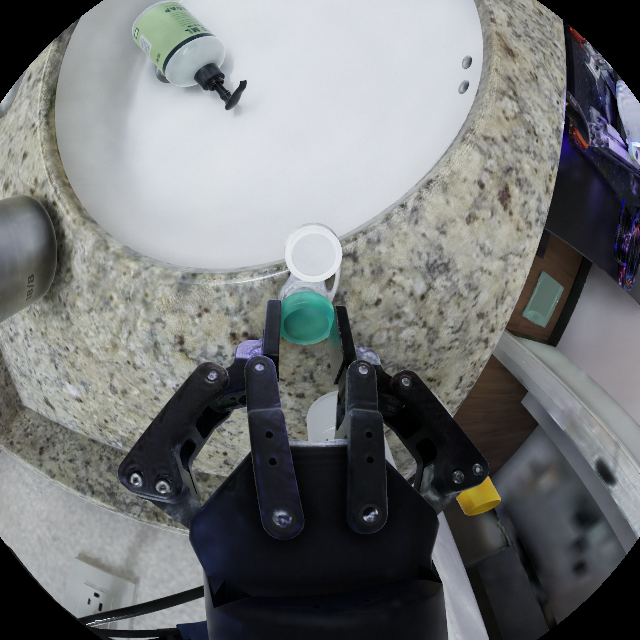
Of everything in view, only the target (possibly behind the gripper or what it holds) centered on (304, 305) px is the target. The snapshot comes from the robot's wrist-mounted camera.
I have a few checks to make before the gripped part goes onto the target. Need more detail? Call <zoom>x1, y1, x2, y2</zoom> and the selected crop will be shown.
<zoom>240, 240, 350, 350</zoom>
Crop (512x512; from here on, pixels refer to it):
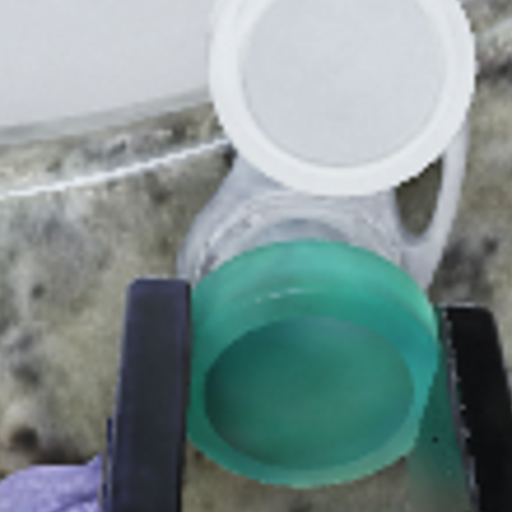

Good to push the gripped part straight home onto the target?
Not yet. Tilt the gripped part's rear end 16.1° to the near side, pivoting on its leading end. Then slide it straight on.
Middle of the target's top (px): x=301, y=306
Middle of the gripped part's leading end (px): x=305, y=343
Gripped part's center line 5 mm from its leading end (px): x=307, y=372
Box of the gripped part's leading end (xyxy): [173, 236, 437, 436]
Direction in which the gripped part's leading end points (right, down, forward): [-0.08, -0.68, 0.73]
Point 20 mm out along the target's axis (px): x=309, y=378
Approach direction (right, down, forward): [-0.09, -0.44, 0.89]
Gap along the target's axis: 11 mm
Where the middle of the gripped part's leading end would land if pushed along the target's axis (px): x=301, y=305
